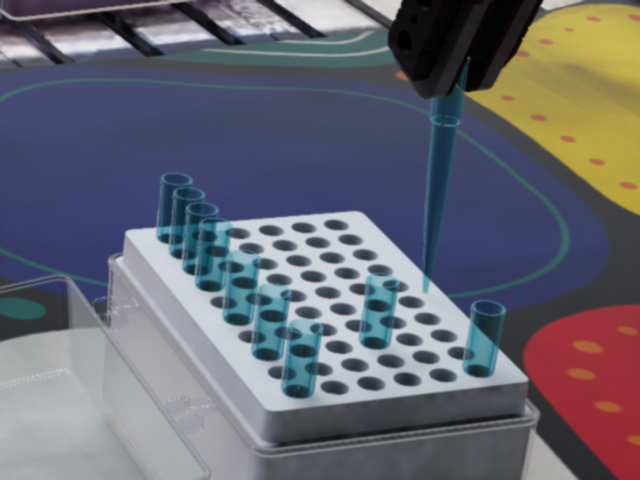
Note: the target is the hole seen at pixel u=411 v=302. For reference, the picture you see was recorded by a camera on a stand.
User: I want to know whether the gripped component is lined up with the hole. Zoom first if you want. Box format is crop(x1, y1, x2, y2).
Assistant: crop(330, 200, 480, 350)
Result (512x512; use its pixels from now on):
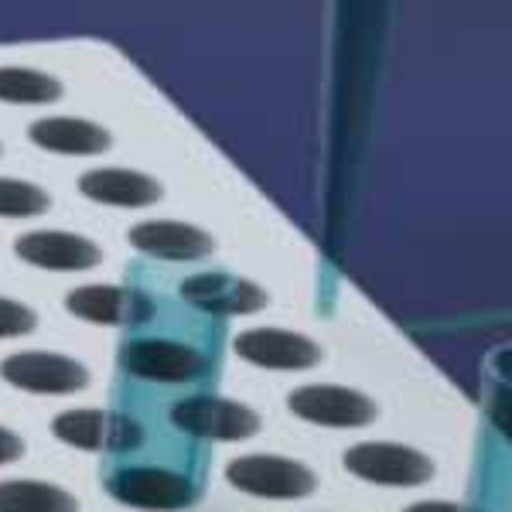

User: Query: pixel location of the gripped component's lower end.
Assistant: (324, 316)

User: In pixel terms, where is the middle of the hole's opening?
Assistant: (278, 348)

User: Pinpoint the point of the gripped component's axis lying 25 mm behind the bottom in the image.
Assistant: (357, 38)

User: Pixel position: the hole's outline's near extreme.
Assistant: (276, 368)

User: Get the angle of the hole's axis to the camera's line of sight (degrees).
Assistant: 64.4 deg

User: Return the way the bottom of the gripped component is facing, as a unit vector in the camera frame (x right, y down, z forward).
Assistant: [-0.09, 0.92, 0.38]

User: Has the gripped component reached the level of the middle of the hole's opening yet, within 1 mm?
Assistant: Yes

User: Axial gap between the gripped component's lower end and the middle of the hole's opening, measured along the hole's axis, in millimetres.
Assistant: 0.2 mm

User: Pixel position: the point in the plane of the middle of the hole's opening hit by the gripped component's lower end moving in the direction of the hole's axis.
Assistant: (323, 318)

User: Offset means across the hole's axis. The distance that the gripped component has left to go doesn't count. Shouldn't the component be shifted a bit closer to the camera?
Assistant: Yes
